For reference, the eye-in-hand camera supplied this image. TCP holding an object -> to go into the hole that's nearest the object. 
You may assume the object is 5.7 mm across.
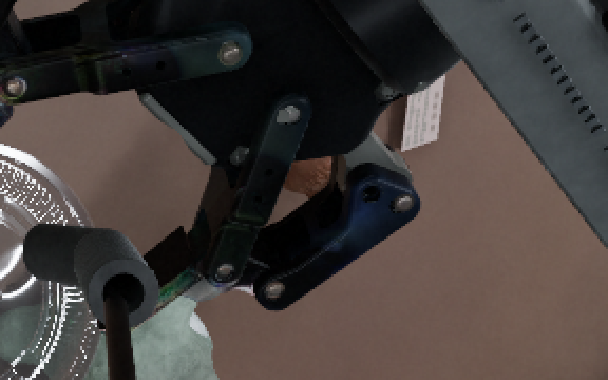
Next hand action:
Tilt the object's back end 5 degrees to the right and 5 degrees toward the top of the picture, pivoting on its leading end. Move the object 3.2 mm to the right. Then guide it straight in.
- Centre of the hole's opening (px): (123, 294)
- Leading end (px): (115, 305)
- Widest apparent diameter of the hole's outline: 43 px
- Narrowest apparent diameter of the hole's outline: 41 px
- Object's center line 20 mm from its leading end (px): (118, 333)
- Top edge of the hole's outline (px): (123, 272)
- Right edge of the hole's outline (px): (144, 293)
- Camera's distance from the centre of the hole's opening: 28.5 cm
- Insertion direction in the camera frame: [-0.15, -0.27, 0.95]
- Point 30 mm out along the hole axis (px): (139, 323)
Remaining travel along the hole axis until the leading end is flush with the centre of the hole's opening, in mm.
Can't tell exactly from nearly end-on: probably 0 to 22 mm. A side view would settle it.
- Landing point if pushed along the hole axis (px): (111, 297)
